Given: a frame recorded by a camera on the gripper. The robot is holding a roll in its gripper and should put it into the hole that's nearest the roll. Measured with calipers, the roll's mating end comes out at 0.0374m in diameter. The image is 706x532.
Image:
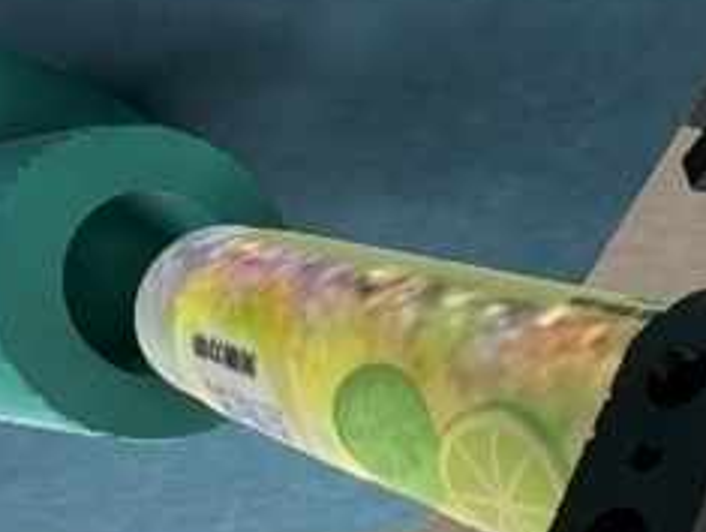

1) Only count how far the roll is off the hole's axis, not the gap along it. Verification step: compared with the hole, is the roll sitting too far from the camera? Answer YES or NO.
YES
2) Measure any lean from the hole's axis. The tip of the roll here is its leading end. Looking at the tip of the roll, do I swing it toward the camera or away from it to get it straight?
Toward
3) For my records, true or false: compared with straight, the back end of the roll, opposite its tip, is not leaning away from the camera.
True
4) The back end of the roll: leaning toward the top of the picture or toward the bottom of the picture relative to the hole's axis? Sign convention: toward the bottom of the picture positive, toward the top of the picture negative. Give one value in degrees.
7.3
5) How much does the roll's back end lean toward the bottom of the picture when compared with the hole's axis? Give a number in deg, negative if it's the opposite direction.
7.3
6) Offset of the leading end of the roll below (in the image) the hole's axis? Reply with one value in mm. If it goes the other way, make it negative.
5
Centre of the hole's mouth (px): (162, 285)
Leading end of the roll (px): (224, 312)
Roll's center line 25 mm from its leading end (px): (285, 330)
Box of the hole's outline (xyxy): [62, 190, 248, 378]
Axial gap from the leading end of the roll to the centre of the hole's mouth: 13 mm
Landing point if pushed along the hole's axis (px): (189, 311)
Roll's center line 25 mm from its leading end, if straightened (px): (298, 313)
